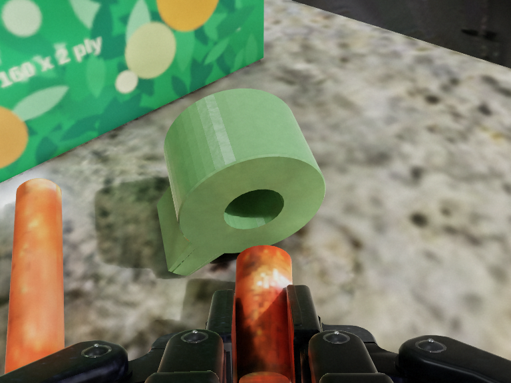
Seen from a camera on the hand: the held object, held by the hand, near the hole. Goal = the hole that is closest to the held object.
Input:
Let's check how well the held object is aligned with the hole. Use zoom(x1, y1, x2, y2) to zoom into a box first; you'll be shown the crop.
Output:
zoom(110, 83, 410, 383)
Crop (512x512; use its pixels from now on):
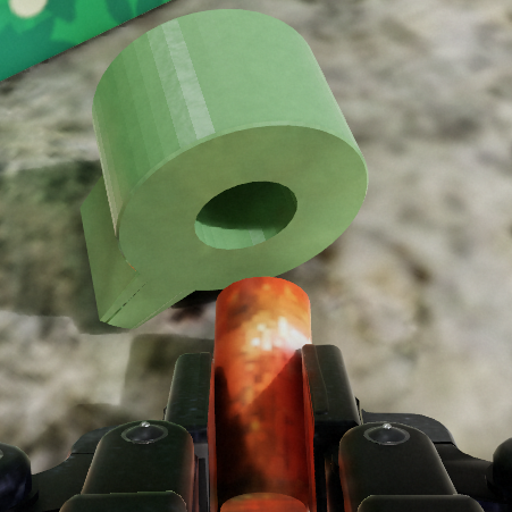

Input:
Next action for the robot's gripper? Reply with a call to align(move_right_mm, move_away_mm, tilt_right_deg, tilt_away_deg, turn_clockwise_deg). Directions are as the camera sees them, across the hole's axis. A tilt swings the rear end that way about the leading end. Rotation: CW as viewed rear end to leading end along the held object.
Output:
align(2.5, -12.8, 14, 9, 0)

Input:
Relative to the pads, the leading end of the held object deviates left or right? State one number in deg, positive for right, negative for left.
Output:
+1
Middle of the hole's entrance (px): [246, 216]
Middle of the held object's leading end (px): [262, 305]
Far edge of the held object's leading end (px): [270, 332]
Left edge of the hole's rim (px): [195, 233]
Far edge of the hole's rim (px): [255, 244]
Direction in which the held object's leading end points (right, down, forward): [0.01, -0.71, 0.71]
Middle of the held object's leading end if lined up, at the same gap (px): [264, 269]
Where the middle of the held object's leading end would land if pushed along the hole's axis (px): [246, 254]
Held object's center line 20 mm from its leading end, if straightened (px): [292, 397]
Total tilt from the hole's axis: 17°
